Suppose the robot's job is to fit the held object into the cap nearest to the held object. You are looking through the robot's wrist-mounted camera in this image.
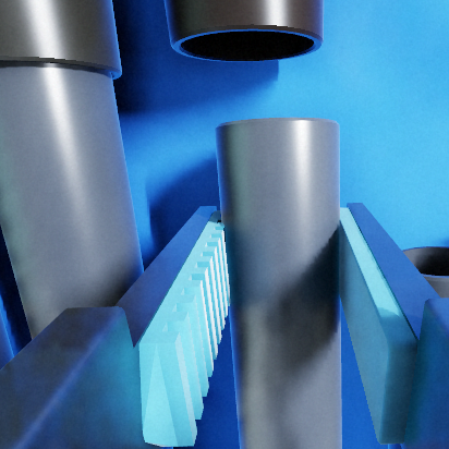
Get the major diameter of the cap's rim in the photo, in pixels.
134 px
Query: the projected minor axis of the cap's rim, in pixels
32 px
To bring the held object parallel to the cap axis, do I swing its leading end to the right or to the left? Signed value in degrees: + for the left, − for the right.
1
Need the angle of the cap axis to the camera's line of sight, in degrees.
78°
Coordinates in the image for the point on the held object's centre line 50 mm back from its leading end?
(286, 350)
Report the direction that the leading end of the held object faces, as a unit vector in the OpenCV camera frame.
[-0.03, -0.97, -0.22]
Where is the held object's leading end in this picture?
(277, 125)
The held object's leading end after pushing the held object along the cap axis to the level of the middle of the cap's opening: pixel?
(273, 44)
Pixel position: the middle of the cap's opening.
(248, 47)
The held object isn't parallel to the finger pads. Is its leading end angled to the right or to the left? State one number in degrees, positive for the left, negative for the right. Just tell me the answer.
1
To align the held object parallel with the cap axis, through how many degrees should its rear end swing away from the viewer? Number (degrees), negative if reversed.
4
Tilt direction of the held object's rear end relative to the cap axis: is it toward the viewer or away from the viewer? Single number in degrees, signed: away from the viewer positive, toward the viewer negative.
-4
